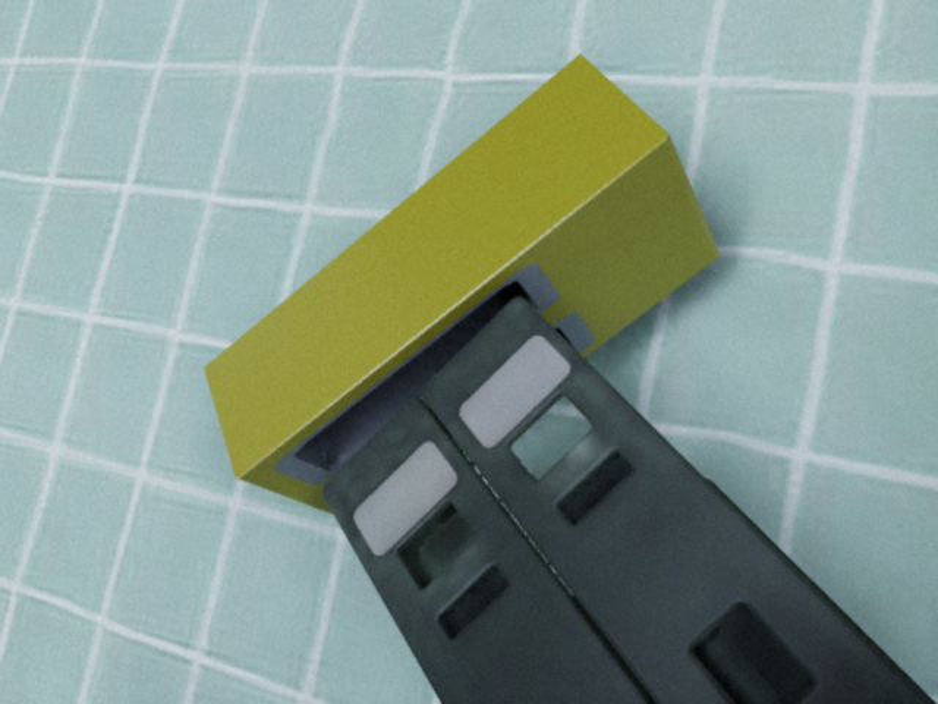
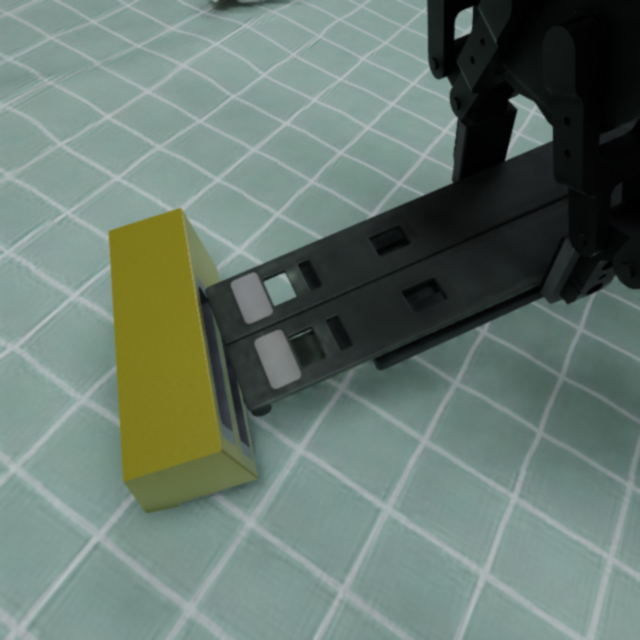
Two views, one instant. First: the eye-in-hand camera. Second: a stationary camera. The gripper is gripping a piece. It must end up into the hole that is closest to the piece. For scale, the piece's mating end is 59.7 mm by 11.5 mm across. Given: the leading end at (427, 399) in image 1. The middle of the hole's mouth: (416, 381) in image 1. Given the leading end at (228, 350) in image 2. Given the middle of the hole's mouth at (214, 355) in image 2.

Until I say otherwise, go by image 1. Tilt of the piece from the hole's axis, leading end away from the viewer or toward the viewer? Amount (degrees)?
1.0° away
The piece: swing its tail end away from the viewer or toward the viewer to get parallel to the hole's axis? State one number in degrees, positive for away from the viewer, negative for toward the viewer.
+1.0
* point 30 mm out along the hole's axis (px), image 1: (473, 490)
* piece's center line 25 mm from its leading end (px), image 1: (490, 481)
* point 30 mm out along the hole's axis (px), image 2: (286, 332)
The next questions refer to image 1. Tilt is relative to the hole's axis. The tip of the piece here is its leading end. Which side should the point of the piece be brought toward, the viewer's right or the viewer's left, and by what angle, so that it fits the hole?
The viewer's right, 7.9°
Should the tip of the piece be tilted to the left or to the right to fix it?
The tip should be tilted to the right.
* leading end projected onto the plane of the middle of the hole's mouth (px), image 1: (418, 381)
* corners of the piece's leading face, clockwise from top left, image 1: (318, 488), (517, 292), (535, 312), (345, 498)
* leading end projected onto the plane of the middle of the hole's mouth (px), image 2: (214, 354)
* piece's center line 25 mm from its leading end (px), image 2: (285, 325)
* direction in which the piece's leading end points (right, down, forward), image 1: [-0.53, -0.61, 0.60]
